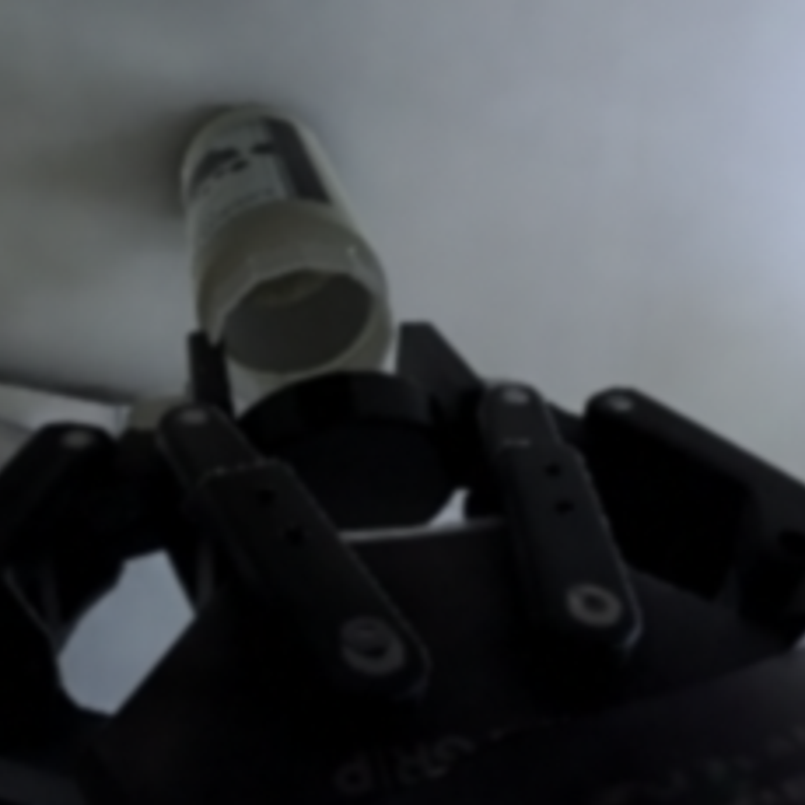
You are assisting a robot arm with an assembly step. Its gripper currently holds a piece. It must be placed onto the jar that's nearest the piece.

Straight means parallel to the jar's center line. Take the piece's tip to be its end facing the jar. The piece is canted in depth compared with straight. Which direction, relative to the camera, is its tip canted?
Toward the camera

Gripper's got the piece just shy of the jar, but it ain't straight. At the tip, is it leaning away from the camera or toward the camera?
Toward

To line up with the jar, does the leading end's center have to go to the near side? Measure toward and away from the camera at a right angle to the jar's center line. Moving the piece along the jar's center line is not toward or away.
yes

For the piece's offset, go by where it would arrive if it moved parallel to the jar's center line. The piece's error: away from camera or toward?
Away from the camera.

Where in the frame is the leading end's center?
[334, 451]

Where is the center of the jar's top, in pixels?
[303, 343]

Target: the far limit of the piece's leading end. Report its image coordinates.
[351, 512]

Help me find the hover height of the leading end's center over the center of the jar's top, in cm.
2.06 cm

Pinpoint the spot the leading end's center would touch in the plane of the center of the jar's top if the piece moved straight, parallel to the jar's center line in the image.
[316, 384]
